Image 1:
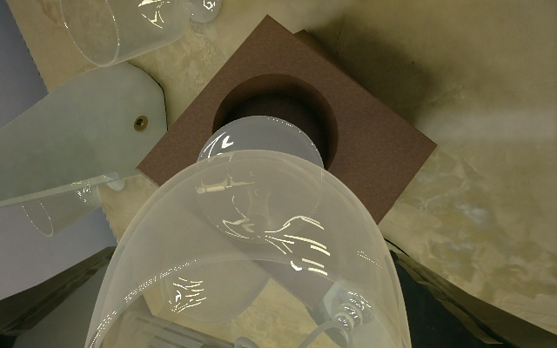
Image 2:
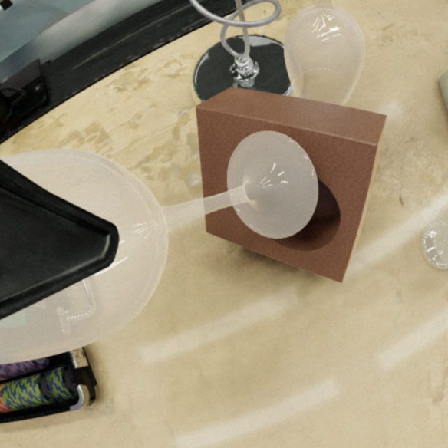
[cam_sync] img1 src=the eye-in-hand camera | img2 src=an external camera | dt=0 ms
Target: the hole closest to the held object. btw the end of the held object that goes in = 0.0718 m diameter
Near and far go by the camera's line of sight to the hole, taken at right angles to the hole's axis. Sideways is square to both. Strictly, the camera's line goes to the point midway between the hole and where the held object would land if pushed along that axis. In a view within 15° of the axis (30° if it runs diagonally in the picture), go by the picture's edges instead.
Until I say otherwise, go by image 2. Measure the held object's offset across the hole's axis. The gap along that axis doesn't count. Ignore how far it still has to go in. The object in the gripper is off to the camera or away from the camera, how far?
To the camera, 21.5 mm.
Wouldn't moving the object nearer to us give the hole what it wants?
No
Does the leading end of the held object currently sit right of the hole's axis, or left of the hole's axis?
Left
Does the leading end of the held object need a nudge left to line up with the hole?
No
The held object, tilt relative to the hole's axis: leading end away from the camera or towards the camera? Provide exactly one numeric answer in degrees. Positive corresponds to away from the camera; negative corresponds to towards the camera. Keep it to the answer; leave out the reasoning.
10
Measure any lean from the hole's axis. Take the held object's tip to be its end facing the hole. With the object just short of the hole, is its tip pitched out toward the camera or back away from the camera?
Back away from the camera
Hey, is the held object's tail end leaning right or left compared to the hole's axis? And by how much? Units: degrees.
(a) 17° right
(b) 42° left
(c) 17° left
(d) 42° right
c
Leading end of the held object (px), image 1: [259, 180]
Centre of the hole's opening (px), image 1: [275, 134]
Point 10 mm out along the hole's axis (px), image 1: [276, 130]
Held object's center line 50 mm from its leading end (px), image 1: [258, 203]
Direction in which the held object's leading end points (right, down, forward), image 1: [-0.02, -0.21, 0.98]
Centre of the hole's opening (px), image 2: [291, 211]
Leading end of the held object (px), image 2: [270, 185]
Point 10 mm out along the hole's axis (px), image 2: [286, 218]
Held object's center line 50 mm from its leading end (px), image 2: [219, 201]
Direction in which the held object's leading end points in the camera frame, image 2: [0.72, -0.13, 0.68]
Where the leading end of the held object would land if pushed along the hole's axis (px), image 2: [280, 173]
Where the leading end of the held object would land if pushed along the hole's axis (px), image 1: [259, 183]
